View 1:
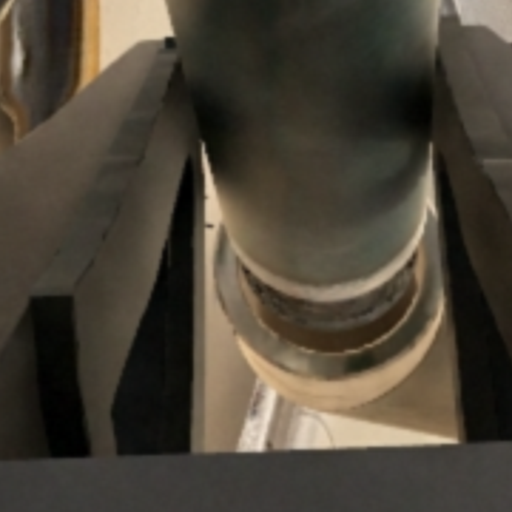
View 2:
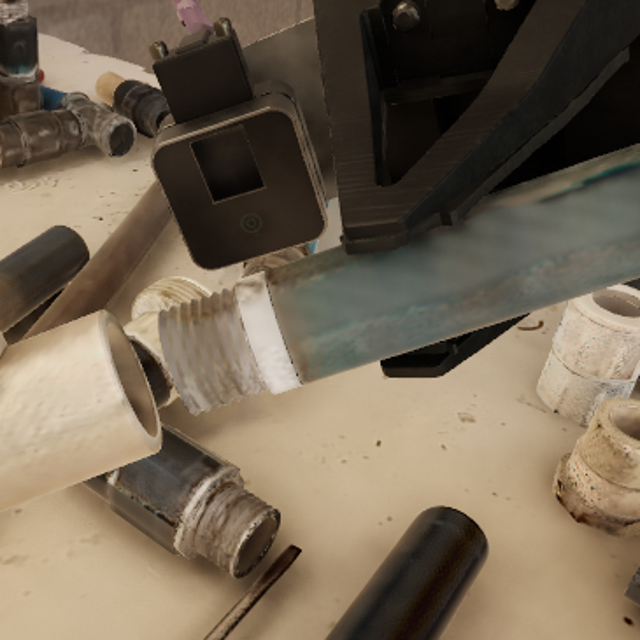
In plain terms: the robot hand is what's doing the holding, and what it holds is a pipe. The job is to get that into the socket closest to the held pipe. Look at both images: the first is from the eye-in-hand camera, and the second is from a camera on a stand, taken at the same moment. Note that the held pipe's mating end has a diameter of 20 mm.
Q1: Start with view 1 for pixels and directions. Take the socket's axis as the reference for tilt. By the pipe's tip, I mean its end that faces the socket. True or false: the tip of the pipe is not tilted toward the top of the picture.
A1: True
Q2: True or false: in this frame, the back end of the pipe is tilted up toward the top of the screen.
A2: True
